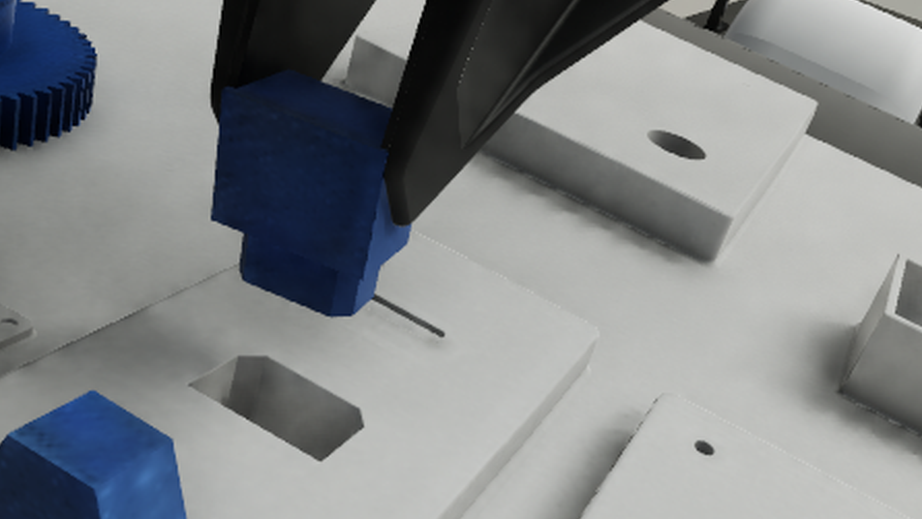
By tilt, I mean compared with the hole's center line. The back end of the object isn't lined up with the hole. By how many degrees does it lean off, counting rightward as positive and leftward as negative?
-4°
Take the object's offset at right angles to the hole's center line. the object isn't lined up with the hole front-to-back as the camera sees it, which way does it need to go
forward, toward the camera
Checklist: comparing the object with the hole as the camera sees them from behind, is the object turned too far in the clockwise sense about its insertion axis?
No
